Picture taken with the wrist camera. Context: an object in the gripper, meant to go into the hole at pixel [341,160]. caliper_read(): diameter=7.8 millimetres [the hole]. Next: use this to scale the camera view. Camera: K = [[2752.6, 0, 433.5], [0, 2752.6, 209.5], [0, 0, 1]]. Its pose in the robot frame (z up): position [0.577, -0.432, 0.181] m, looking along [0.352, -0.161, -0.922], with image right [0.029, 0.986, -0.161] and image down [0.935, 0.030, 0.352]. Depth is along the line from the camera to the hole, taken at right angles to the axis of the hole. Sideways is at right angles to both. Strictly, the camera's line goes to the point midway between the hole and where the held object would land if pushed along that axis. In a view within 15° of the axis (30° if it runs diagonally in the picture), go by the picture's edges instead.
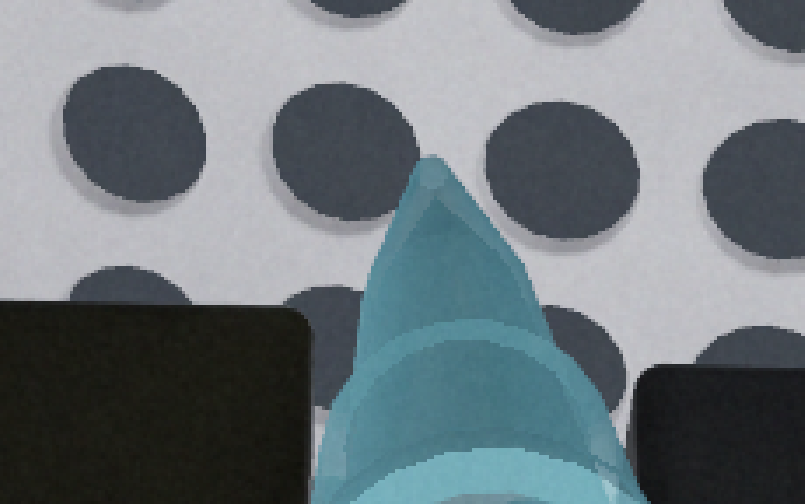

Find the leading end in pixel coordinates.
x=431, y=171
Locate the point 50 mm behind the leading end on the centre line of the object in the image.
x=465, y=430
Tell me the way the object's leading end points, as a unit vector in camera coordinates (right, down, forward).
[-0.02, -0.16, 0.99]
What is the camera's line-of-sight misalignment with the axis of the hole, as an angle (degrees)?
22.8 deg
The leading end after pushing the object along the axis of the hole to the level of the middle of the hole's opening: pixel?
x=441, y=151
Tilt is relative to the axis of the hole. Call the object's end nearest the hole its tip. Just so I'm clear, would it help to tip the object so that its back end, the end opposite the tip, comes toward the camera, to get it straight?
No
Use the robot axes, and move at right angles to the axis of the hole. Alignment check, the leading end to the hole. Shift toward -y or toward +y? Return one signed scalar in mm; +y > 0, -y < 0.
-4.9
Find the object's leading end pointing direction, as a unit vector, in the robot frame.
[0.19, -0.18, -0.96]
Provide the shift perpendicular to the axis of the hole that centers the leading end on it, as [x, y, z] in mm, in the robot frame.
[0.6, -4.9, 0.0]
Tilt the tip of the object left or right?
Right
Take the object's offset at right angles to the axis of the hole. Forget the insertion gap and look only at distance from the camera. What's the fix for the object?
Move it away from the camera.
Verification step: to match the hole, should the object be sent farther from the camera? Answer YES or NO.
YES
